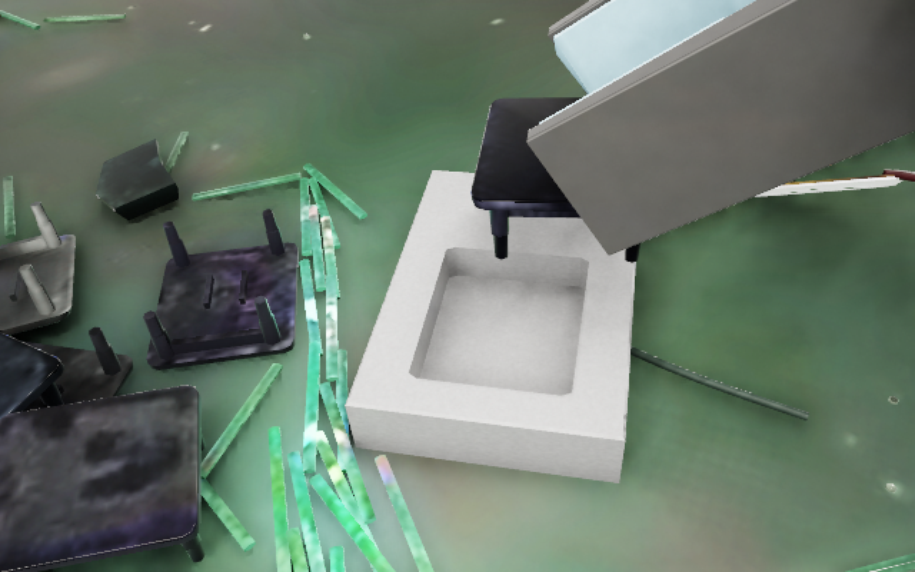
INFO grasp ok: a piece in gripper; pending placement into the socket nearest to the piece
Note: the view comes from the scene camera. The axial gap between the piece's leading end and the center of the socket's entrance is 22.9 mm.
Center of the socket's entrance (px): x=503, y=314
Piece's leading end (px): x=569, y=208
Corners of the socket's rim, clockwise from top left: x=447, y=246, x=589, y=258, x=572, y=397, x=406, y=377
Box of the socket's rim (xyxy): [406, 246, 589, 397]
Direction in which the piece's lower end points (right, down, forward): [0.09, 0.75, 0.65]
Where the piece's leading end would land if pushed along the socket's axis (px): x=566, y=279
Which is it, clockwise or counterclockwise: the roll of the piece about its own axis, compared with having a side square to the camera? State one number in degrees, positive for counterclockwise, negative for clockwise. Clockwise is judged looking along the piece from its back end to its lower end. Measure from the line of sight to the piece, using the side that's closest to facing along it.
-2
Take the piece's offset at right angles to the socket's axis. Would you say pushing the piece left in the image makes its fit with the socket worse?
No
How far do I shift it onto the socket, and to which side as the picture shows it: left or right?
16 mm to the left
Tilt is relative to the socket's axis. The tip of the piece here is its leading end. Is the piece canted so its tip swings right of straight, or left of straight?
Right
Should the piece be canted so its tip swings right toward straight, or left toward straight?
Left
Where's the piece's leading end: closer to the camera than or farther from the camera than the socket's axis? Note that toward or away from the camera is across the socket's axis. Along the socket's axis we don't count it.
Farther
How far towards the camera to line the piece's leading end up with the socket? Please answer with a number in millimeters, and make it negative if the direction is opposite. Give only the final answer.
13
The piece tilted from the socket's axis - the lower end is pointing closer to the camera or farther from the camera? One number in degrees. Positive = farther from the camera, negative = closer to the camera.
-3
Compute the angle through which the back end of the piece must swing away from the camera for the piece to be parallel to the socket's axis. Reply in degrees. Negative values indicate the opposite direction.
-3
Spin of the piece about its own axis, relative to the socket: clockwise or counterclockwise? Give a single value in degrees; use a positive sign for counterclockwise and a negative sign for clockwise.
3
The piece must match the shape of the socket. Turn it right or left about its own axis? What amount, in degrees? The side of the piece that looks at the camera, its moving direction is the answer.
Left, 3 deg
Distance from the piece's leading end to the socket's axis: 20 mm
